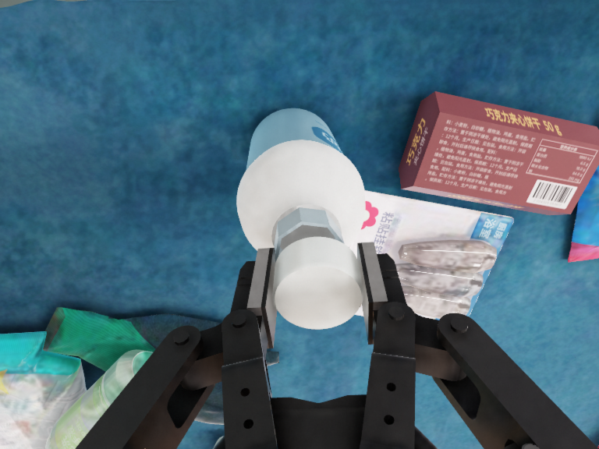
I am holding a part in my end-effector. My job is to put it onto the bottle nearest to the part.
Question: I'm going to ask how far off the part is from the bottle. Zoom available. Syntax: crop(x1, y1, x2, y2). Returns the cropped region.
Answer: crop(240, 170, 410, 340)
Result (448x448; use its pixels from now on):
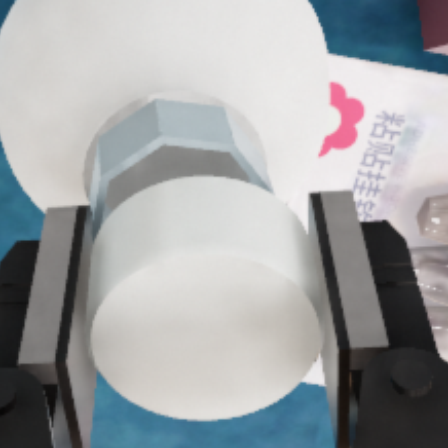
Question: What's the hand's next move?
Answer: Tilt the part's back end 5° right and 6° toward the camera, pivoting on its leading end. Shift the part 1.9 mm left and 7.8 mm toward the camera. Then guide it straight on.
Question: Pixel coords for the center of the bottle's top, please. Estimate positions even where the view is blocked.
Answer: (181, 218)
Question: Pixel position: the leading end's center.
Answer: (201, 266)
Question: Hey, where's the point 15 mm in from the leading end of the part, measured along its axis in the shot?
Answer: (205, 331)
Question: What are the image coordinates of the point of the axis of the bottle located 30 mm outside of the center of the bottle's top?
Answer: (200, 333)
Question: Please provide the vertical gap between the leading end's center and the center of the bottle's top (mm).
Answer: 2.9 mm
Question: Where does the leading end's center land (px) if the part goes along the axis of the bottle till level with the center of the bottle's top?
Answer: (199, 255)
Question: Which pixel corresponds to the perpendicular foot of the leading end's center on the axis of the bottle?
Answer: (183, 227)
